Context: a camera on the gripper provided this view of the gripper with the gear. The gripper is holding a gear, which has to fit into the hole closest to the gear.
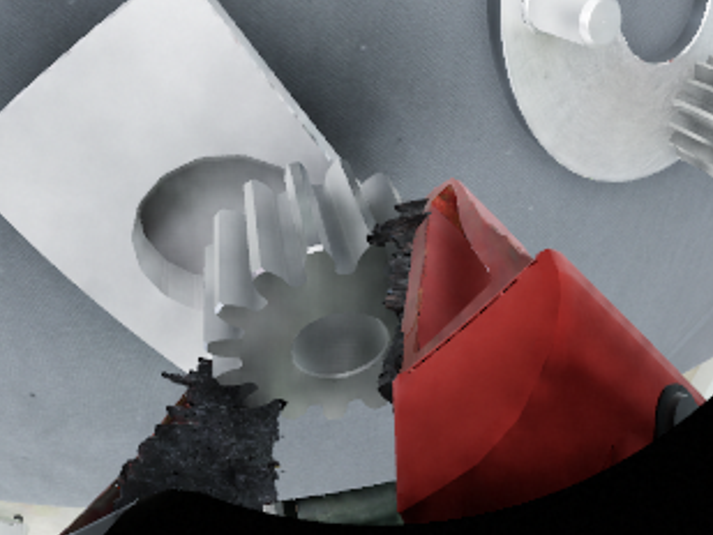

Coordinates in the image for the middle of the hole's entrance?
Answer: [227, 241]
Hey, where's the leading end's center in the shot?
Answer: [315, 253]
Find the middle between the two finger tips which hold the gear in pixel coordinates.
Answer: [351, 303]
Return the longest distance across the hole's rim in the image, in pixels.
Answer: 189
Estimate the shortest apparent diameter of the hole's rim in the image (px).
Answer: 158
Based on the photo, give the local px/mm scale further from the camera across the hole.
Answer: 3.7
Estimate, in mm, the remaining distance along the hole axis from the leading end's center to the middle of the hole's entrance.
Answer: 19.1 mm
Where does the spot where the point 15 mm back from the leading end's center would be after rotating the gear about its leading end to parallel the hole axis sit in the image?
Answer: [334, 300]
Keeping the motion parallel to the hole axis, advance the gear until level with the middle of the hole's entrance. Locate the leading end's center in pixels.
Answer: [297, 206]
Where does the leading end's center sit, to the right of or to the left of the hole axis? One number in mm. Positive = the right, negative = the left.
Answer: 17.2
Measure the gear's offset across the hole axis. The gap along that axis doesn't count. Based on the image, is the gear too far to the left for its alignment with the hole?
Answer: No
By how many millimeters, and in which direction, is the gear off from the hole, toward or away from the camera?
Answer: 5.1 mm toward the camera
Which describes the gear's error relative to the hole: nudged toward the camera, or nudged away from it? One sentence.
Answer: It's nudged toward the camera.
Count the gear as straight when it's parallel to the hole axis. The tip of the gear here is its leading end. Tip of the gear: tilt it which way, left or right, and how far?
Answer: 4° to the left
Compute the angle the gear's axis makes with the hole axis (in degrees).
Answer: 5
